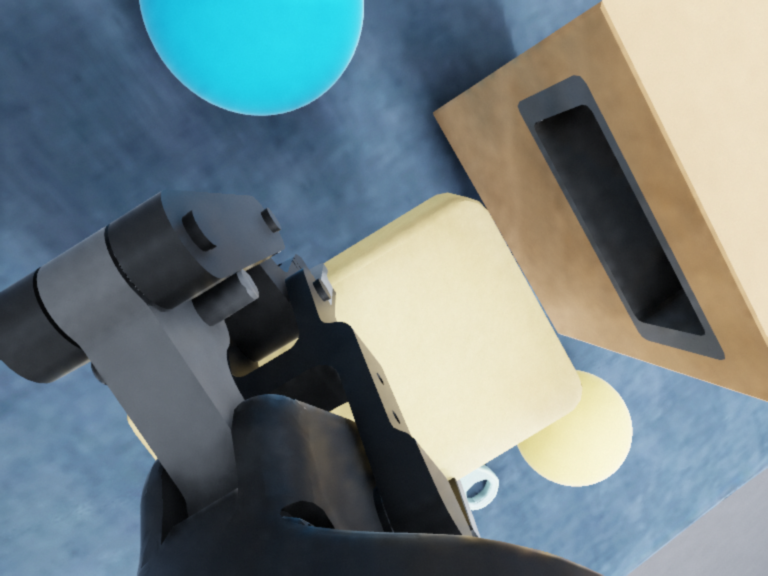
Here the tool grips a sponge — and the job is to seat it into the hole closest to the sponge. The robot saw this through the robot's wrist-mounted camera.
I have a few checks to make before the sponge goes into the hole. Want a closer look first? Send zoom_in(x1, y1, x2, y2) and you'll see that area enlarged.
zoom_in(298, 0, 768, 470)
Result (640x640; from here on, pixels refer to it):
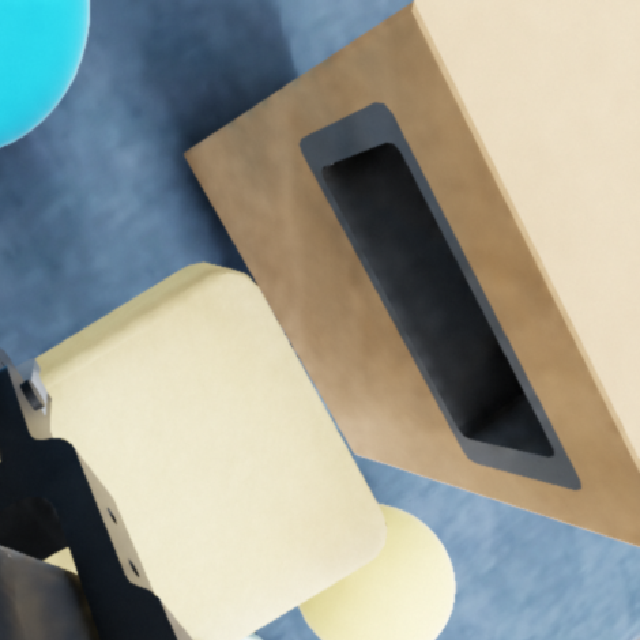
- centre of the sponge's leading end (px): (304, 393)
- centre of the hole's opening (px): (432, 307)
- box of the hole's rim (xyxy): [318, 139, 558, 459]
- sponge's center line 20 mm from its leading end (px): (225, 441)
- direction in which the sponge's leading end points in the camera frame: [0.85, -0.52, -0.02]
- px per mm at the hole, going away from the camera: 2.3
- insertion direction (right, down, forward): [0.83, -0.55, 0.13]
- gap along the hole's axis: 33.8 mm
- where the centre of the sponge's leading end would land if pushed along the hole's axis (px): (427, 309)
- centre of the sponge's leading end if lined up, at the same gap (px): (308, 392)
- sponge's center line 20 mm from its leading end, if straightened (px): (229, 444)

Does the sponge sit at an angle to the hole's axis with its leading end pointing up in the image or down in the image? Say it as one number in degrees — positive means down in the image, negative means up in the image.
3

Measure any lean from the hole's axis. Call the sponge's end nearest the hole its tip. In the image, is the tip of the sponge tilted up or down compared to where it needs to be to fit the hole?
down

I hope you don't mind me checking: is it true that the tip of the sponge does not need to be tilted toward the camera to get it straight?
Yes

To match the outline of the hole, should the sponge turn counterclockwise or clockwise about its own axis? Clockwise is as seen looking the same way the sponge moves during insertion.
counterclockwise

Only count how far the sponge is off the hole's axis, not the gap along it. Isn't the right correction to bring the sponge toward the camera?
Yes

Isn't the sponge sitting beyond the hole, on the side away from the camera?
Yes
